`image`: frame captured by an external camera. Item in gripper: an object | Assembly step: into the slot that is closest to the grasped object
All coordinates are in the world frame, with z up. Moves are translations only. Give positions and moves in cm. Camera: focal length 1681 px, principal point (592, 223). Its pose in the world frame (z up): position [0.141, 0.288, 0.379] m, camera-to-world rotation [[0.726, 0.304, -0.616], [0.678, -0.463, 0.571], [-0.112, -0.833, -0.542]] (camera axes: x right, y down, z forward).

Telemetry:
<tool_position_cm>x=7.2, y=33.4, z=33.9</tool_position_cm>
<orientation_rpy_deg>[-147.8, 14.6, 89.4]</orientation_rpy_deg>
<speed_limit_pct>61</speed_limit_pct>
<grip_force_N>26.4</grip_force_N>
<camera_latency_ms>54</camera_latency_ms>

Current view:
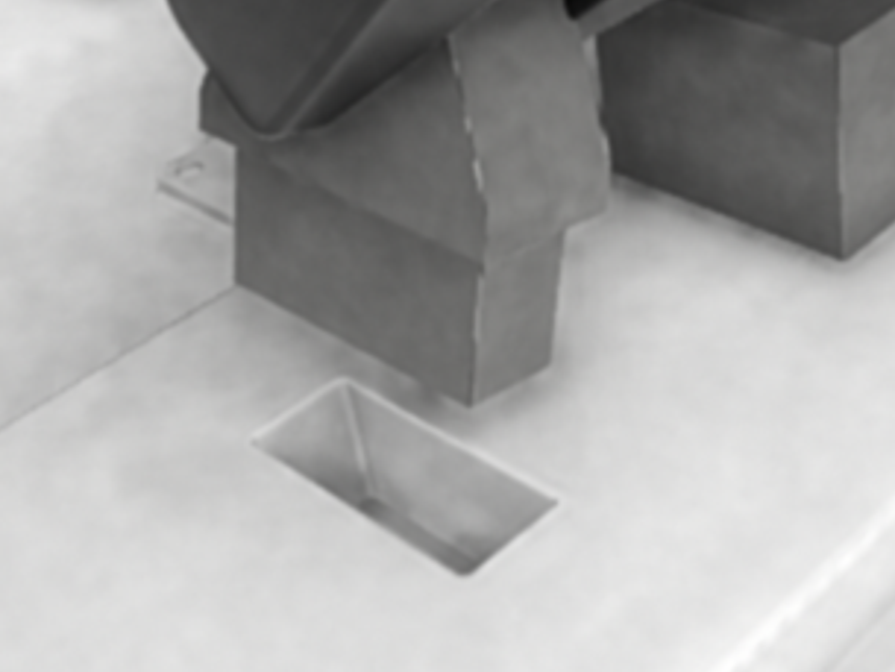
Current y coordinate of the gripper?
33.4
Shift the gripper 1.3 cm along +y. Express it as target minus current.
x=0.0, y=1.3, z=0.0
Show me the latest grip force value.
26.4 N
